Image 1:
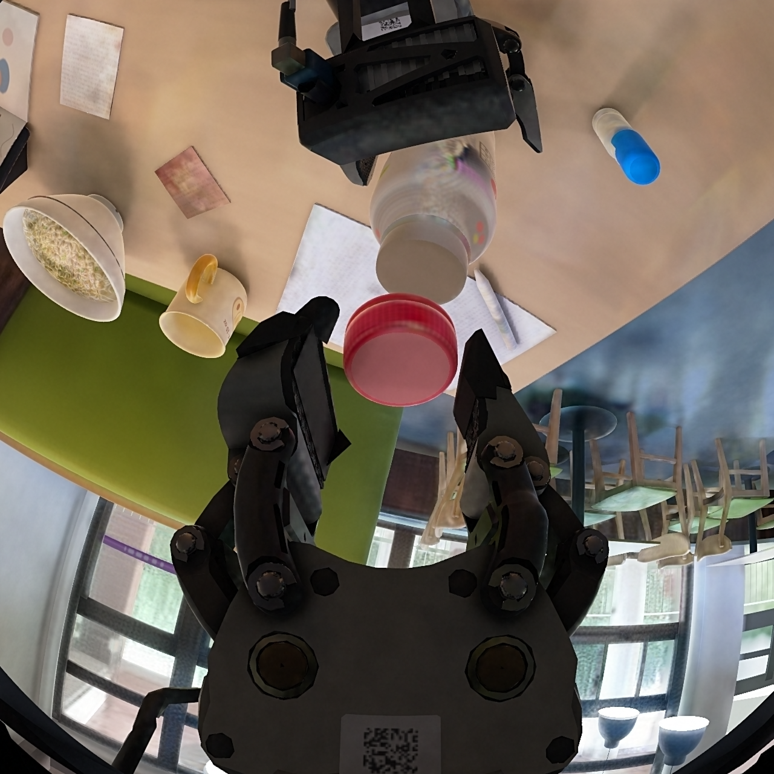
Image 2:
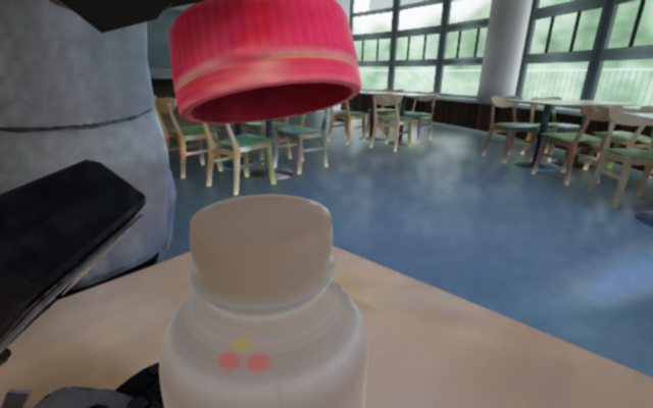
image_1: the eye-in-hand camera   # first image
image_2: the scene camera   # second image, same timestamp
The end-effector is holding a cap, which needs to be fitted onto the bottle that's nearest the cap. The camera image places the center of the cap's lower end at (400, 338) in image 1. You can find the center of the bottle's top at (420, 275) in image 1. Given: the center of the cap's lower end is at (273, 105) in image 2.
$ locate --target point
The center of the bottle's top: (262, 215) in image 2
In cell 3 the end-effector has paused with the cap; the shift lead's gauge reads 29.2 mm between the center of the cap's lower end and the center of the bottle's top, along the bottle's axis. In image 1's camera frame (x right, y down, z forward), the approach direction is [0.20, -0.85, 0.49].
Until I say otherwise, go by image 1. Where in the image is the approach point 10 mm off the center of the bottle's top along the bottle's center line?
(416, 292)
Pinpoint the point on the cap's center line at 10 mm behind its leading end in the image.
(400, 356)
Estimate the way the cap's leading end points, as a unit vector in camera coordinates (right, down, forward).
[0.02, -0.72, 0.69]
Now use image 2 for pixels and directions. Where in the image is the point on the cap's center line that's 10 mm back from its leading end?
(266, 61)
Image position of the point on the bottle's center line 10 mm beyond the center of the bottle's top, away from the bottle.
(261, 180)
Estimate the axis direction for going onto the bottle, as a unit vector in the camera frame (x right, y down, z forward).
[-0.02, 0.94, 0.34]
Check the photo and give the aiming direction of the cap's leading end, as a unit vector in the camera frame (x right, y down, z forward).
[0.16, 0.98, 0.10]
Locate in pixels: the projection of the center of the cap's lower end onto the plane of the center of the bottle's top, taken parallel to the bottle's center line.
(277, 222)
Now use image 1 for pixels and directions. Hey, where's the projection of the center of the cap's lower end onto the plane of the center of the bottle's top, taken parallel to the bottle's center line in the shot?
(412, 284)
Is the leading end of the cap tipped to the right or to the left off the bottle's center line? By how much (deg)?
8 deg left
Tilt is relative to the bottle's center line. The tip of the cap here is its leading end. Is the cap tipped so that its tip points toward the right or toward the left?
Its tip points toward the left.
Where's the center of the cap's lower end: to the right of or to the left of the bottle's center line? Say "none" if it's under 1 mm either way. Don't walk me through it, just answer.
left
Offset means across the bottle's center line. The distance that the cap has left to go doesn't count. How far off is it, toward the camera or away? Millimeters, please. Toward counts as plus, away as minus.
-6 mm
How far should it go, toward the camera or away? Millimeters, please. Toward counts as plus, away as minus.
+6 mm
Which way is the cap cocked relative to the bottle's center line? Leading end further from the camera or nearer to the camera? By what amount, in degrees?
15 deg further
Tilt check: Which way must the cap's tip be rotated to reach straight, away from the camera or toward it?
The tip must be rotated 15° toward the camera.
